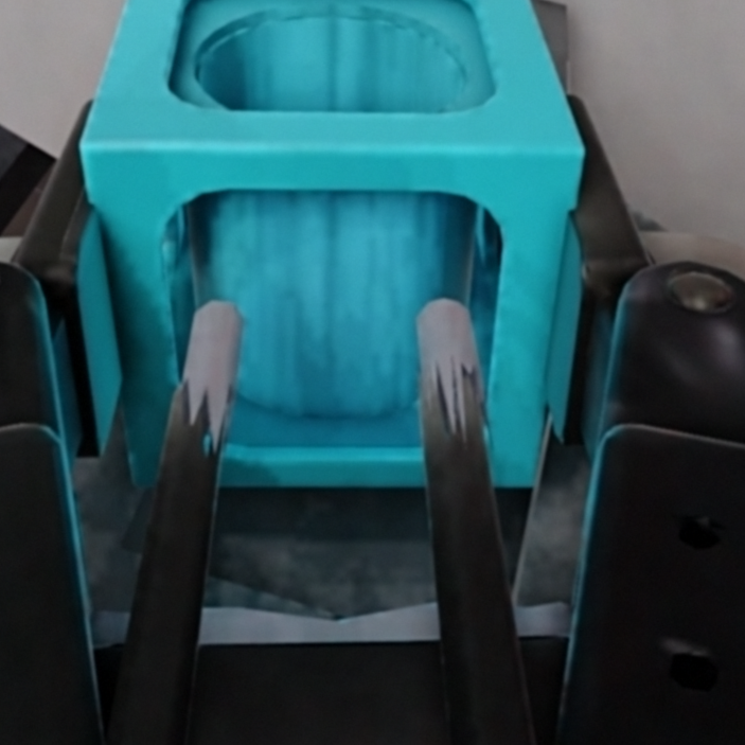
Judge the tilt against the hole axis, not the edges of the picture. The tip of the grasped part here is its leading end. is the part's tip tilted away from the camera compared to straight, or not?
no

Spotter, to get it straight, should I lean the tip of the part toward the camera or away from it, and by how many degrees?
Away from the camera, 12°

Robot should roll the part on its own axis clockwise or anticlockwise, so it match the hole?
clockwise

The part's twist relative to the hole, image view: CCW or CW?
CCW

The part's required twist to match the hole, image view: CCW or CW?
CW

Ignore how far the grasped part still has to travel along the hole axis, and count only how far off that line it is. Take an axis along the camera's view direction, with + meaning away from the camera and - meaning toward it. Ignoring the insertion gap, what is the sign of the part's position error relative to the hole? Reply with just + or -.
+

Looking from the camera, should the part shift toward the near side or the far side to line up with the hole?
Near side

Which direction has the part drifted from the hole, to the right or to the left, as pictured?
It has drifted to the left.
